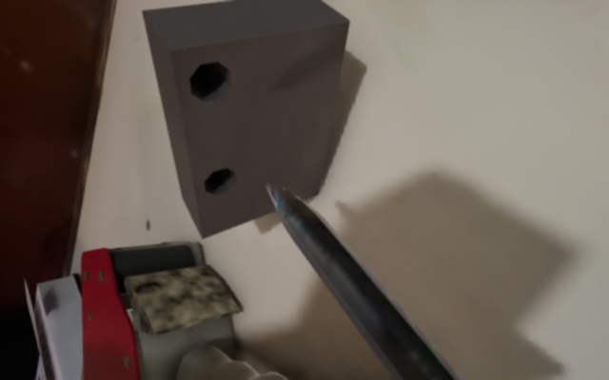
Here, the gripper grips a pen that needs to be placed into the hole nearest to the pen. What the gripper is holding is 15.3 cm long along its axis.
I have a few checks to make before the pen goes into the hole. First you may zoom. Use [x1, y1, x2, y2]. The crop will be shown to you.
[140, 60, 400, 320]
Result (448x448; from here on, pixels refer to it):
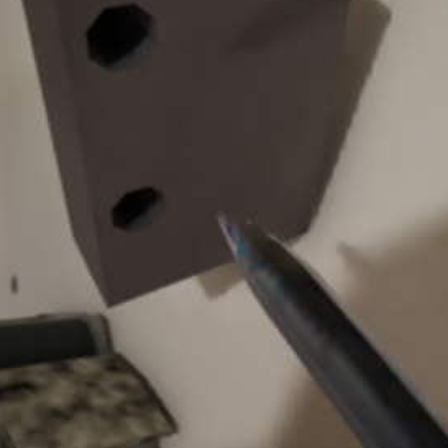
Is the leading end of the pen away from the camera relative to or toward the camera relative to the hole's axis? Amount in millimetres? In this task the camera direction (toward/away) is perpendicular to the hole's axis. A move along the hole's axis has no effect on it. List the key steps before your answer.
Leading end at (221, 212), hole at (122, 38)
Gap along the axis ≈ 31.6 mm
Pushed straight in, it lands at (134, 88)
Its miss has a component of 47.0 px away from the camera
Scale that way ≈ 5.3 px/mm
Offset = 47.0 / 5.3 = 8.9 mm
Answer: Away, 8.9 mm
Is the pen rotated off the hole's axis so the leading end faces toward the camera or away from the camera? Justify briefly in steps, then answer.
If it were straight, the pen would be seen about 52° from end-on
It's seen about 45° from end-on
Its rear end leans 52 - 45 = 7° toward the camera, so its leading end points away from the camera
Answer: Away
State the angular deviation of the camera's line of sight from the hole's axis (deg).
35°
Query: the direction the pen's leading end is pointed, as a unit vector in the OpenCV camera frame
[-0.53, -0.55, 0.65]
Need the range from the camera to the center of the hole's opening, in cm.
10.5 cm
